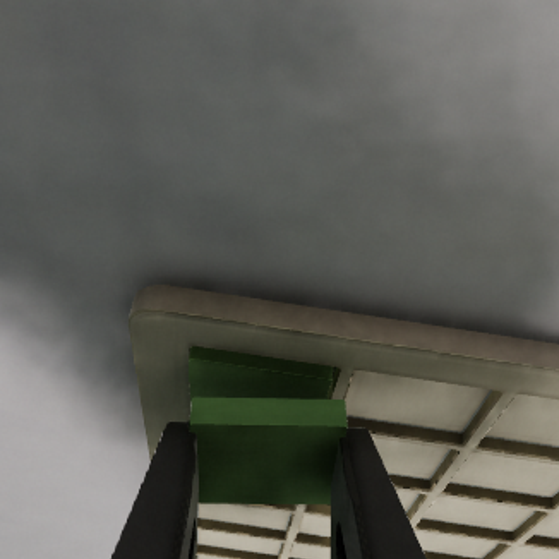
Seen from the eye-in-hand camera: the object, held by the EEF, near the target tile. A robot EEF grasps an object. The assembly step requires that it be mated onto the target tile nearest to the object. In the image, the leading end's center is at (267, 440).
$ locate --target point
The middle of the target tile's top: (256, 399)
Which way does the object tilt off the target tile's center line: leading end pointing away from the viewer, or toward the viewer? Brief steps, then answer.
If it were straight, the object would be seen about 68° from end-on
It's seen about 57° from end-on
Its rear end leans 68 - 57 = 11° toward the viewer, so its leading end points away from the viewer
Answer: away

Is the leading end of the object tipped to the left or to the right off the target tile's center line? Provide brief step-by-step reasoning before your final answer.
Leading end at (267, 440)
10 mm back along its center line: (266, 492)
If it were straight, that would be at (258, 496)
The difference has a component of 6.8 px to the right
At about 6.04 px/mm, that's 6.8 / 6.04 = 1.1 mm
Its rear end leans asin(1.1 / 10) = 6° that way, so its leading end points to the left
Answer: left

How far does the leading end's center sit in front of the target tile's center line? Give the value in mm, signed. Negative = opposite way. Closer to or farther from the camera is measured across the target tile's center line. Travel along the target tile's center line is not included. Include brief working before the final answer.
Leading end at (267, 440), target tile at (256, 399)
Gap along the axis ≈ 9.7 mm
Pushed straight on, it lands at (274, 390)
Its miss has a component of 12.4 px toward the viewer
Scale that way ≈ 2.32 px/mm
Offset = 12.4 / 2.32 = 5.3 mm
Answer: 5.3

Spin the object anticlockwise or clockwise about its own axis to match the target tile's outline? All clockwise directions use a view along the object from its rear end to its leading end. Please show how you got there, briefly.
Across its leading end, its midline runs from (194, 439) to (339, 441)
Matched to the target tile, that would run from (194, 437) to (338, 443)
So it's rolled about 3° anticlockwise
Answer: clockwise
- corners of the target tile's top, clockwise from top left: (187, 358), (333, 380), (316, 435), (189, 416)
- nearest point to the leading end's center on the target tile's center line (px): (248, 449)
